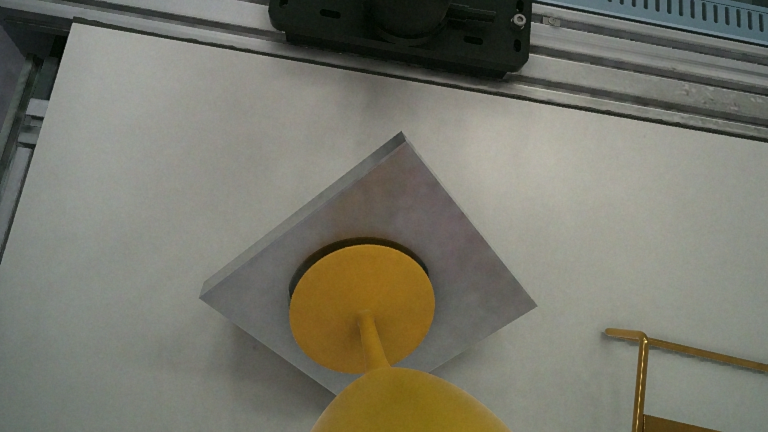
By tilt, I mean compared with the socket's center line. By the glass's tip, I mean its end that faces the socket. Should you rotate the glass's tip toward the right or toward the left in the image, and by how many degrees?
Toward the right, 4°
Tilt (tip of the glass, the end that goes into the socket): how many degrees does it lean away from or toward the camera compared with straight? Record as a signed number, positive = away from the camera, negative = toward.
11°
